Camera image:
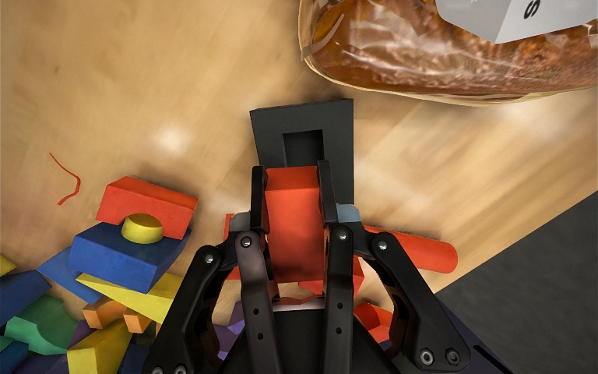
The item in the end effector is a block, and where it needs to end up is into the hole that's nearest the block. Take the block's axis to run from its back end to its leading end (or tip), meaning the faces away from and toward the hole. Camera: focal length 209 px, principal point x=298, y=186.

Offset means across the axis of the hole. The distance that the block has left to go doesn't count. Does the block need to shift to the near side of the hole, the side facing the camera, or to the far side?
near
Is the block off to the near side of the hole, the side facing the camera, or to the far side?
far
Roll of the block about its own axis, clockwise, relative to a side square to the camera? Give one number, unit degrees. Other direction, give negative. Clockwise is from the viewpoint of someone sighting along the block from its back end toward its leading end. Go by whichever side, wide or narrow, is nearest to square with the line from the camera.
-0.8
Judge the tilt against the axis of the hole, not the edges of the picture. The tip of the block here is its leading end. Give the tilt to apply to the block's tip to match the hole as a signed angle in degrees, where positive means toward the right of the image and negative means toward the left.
+3.6°
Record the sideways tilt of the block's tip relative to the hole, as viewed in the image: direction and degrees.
Left, 3.6°
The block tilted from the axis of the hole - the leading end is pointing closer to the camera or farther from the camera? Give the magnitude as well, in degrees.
closer, 1.7 degrees
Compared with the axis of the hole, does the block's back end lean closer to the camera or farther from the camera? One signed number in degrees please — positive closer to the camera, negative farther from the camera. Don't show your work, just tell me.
-1.7
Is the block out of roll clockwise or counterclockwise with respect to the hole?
clockwise
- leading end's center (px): x=294, y=210
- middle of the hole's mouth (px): x=305, y=172
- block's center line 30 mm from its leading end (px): x=295, y=233
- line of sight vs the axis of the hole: 19.6 degrees
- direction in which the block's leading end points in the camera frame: [-0.05, -0.43, 0.90]
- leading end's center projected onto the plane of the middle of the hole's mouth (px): x=295, y=190
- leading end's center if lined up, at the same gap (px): x=306, y=189
